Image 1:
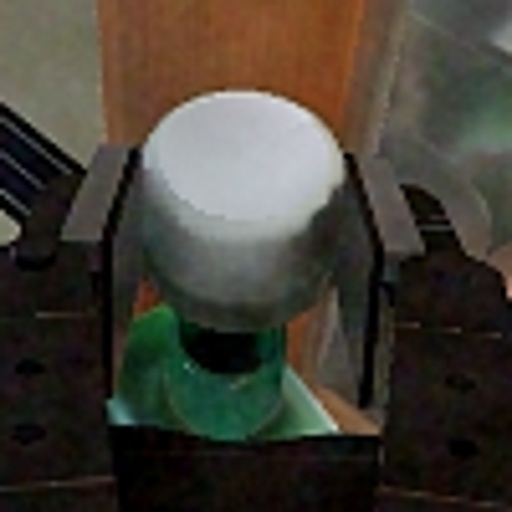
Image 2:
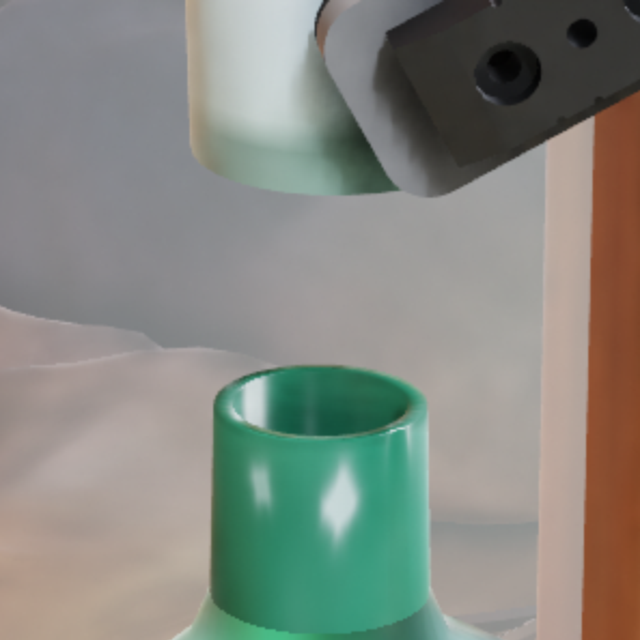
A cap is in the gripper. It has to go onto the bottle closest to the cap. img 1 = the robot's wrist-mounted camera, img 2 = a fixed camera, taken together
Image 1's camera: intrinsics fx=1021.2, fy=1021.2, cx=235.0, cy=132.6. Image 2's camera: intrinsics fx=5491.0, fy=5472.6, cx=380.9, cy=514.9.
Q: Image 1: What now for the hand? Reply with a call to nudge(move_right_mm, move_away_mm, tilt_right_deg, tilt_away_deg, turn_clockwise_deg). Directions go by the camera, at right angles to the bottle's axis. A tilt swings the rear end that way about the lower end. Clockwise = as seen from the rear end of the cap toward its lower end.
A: nudge(-0.3, 2.3, 1, -2, 0)
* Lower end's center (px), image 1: [238, 252]
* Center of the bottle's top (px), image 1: [229, 331]
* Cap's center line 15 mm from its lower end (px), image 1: [241, 193]
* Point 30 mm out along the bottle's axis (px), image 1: [237, 235]
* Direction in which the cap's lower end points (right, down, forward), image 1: [-0.03, 0.69, 0.72]
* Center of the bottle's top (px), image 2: [320, 403]
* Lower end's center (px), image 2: [344, 140]
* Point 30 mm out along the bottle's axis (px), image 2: [321, 127]
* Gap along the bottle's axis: 28.4 mm
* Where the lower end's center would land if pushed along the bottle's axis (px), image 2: [342, 401]
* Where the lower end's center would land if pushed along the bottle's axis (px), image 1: [230, 342]
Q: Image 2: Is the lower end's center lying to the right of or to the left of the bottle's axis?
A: Right
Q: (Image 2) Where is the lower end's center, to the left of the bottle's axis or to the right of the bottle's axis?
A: Right
